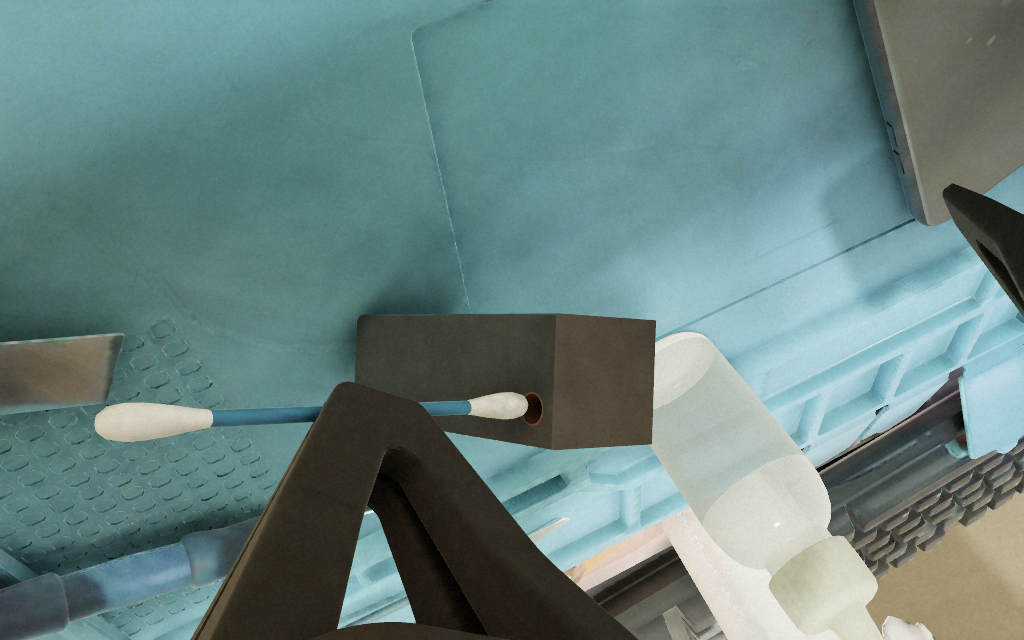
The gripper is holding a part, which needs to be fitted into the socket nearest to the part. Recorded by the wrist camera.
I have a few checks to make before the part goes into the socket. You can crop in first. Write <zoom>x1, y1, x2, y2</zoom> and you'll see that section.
<zoom>410, 310, 590, 490</zoom>
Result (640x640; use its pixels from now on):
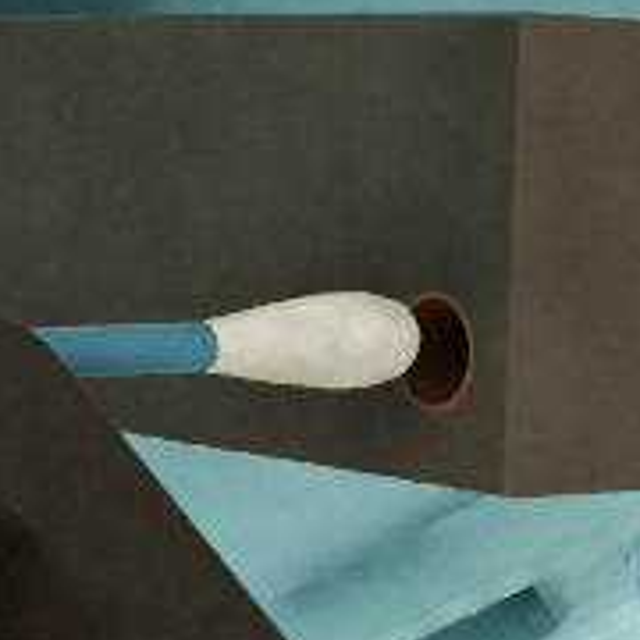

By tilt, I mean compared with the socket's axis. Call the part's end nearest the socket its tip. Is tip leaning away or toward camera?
away

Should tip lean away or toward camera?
toward

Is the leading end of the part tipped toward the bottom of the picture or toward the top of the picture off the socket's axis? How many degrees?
1° up
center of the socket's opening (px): (433, 351)
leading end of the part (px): (407, 337)
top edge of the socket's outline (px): (432, 297)
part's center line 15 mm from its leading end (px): (194, 346)
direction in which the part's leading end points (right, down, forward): [0.68, 0.04, 0.73]
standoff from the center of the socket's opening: 1.7 mm
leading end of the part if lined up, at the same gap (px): (407, 352)
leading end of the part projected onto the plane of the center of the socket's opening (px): (433, 337)
